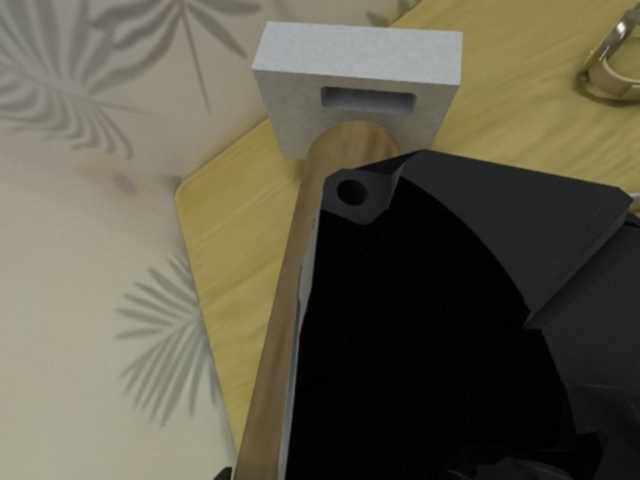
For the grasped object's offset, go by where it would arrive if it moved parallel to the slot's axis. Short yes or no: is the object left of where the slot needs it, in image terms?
Yes
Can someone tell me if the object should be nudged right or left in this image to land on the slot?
It should be nudged right.
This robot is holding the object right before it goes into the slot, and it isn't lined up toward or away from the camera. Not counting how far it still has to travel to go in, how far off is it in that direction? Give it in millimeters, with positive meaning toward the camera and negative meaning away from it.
-7.0 mm
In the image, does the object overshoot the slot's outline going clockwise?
No.
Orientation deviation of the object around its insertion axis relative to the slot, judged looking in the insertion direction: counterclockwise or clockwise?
counterclockwise
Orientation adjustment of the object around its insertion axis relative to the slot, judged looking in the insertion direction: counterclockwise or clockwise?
clockwise
